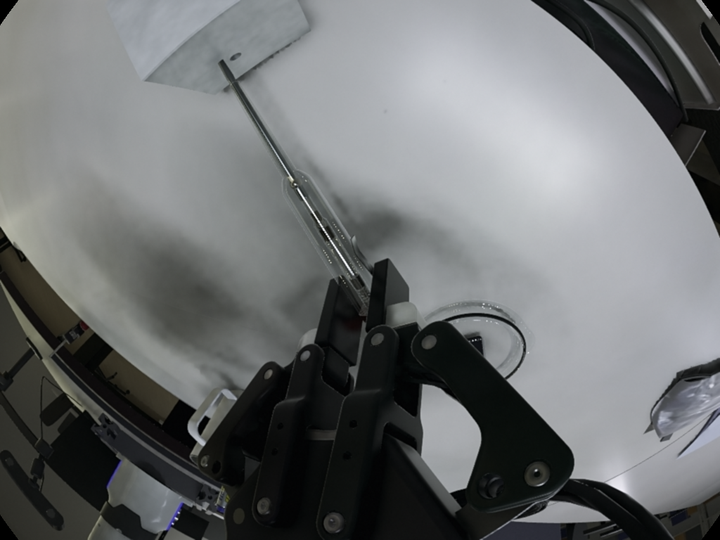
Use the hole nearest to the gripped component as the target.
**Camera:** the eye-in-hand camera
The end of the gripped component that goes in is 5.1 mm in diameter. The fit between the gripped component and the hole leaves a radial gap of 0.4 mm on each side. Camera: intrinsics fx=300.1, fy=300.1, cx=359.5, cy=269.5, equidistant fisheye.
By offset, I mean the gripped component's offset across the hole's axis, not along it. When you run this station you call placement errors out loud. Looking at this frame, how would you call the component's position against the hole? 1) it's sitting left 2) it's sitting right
1
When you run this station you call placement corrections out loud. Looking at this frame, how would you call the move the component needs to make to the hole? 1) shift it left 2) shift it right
2
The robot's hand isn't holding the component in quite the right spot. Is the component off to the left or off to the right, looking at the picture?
It's off to the left.
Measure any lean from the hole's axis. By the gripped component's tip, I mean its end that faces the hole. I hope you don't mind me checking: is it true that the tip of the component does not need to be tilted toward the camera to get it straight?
No
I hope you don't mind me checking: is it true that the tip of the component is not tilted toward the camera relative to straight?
Yes
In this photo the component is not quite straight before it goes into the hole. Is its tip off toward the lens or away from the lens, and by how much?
Away from the lens, 2°
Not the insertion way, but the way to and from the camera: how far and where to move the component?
6.2 mm farther from the camera
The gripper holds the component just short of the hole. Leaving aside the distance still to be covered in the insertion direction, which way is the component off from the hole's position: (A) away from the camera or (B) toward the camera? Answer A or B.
B
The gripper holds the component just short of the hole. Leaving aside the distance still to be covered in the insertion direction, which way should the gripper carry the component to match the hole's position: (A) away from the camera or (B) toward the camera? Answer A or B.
A
